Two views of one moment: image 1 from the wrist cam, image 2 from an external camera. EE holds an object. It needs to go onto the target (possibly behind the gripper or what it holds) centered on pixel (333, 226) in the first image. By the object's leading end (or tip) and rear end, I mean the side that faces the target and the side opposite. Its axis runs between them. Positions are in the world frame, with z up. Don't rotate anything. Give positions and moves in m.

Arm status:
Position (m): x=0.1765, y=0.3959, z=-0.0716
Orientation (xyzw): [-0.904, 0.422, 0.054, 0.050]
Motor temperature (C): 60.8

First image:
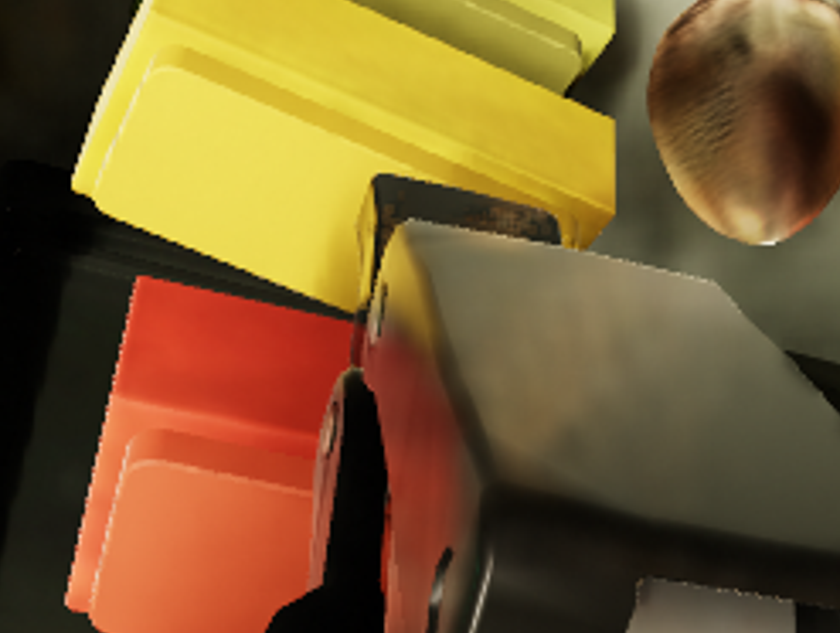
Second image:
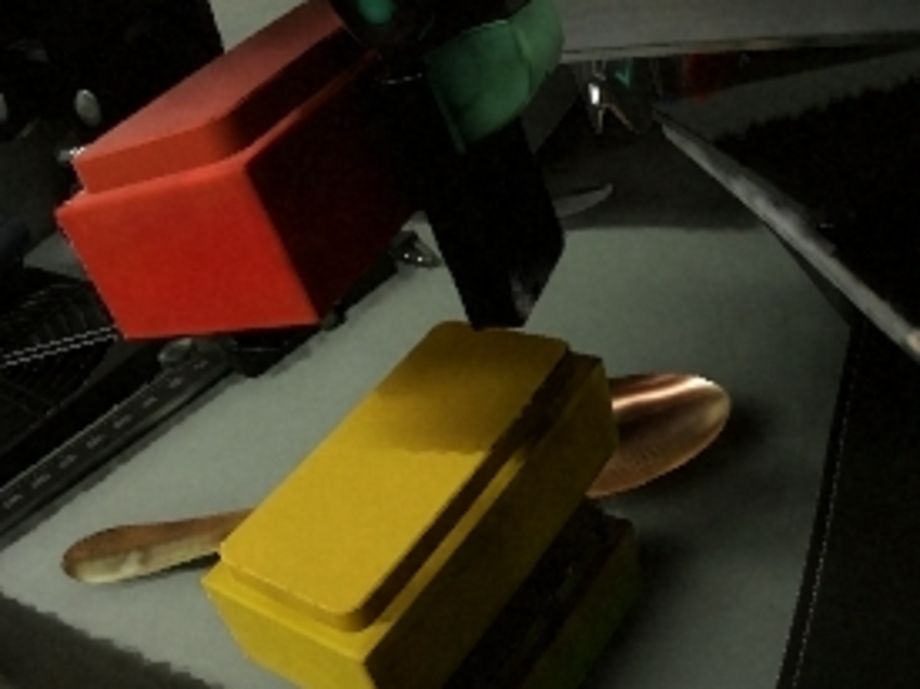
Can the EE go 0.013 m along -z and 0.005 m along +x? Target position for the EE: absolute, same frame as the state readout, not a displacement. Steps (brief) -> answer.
Now at x=0.1765, y=0.3959, z=-0.0716
Move by x=0.0050, y=0.0000, z=-0.0130
x: 0.1765 + 0.0050 = 0.1815
y: 0.3959 + 0.0000 = 0.3959
z: -0.0716 - 0.0130 = -0.0846
So: x=0.1815, y=0.3959, z=-0.0846
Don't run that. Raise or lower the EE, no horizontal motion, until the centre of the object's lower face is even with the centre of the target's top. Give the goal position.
x=0.1765, y=0.3959, z=-0.1068
